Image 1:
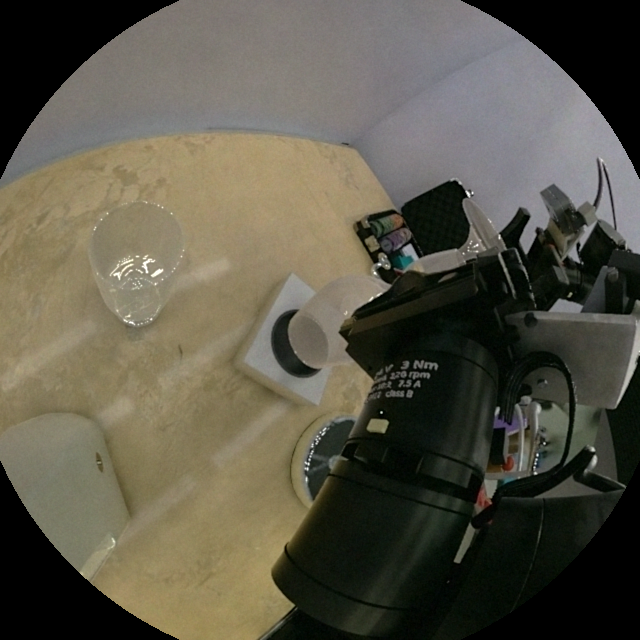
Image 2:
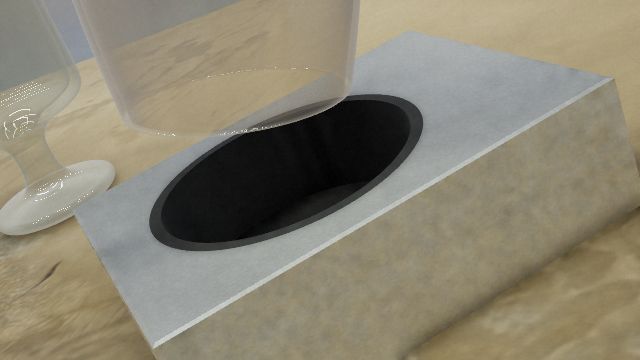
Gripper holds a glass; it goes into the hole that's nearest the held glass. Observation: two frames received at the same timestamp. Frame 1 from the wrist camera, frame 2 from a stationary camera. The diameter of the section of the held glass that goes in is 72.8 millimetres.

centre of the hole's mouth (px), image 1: (301, 343)
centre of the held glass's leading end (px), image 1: (310, 340)
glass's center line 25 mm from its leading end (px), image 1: (327, 331)
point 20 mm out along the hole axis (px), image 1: (312, 339)
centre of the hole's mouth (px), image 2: (283, 164)
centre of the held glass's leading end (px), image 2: (238, 100)
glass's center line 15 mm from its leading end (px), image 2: (229, 45)
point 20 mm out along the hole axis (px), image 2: (255, 101)
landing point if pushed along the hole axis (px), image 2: (268, 169)
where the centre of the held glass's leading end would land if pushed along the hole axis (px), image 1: (299, 344)
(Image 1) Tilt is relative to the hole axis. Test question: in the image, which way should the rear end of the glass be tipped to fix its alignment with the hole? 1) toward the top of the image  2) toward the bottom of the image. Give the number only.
2
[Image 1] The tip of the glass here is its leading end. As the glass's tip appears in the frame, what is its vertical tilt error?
Tip tilted down
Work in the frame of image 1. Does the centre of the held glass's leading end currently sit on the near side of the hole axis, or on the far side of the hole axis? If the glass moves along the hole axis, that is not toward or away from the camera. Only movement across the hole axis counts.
near side
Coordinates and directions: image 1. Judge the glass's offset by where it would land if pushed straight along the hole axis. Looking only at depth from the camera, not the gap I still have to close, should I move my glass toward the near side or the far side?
Toward the far side.
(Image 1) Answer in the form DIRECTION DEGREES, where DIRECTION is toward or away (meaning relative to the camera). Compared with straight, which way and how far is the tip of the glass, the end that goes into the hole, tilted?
toward 12
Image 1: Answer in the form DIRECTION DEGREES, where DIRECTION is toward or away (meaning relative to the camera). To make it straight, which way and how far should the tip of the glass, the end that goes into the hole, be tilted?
away 12
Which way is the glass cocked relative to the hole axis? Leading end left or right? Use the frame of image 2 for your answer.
left
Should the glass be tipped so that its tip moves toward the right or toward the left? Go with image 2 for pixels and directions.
Its tip should move toward the right.
